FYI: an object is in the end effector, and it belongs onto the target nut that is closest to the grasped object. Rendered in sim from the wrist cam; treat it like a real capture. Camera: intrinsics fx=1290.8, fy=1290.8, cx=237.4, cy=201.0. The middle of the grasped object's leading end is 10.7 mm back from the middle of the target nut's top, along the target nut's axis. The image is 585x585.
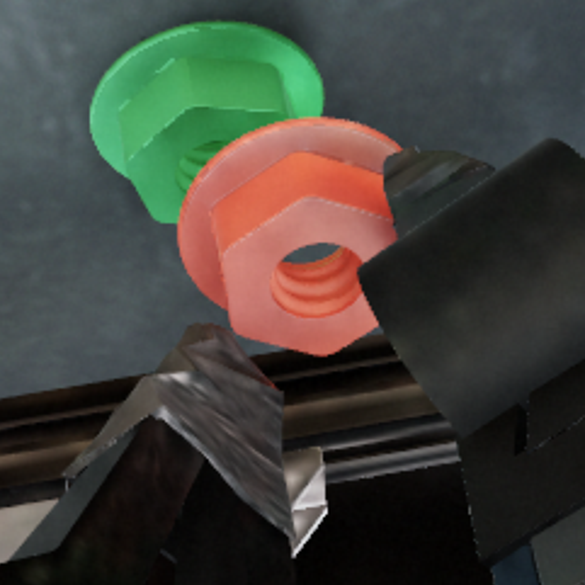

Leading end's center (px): (303, 222)
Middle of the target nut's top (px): (218, 172)
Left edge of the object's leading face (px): (179, 248)
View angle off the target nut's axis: 48.2°
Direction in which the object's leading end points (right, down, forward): [-0.10, -0.58, 0.81]
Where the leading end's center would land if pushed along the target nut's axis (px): (290, 165)
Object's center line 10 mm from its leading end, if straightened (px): (317, 280)

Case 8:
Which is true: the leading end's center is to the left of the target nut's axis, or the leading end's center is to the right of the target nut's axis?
Right

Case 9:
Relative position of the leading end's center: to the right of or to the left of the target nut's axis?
Right

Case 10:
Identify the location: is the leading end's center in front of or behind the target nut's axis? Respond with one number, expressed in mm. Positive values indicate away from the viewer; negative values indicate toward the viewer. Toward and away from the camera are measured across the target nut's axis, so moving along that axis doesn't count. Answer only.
+1.7

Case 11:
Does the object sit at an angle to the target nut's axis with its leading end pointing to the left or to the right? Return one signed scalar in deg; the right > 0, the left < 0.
+0.3

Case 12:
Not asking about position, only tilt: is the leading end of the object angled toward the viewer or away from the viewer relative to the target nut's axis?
Away

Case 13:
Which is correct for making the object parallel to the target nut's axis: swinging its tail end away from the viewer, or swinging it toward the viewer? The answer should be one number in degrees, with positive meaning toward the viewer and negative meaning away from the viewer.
-13.5
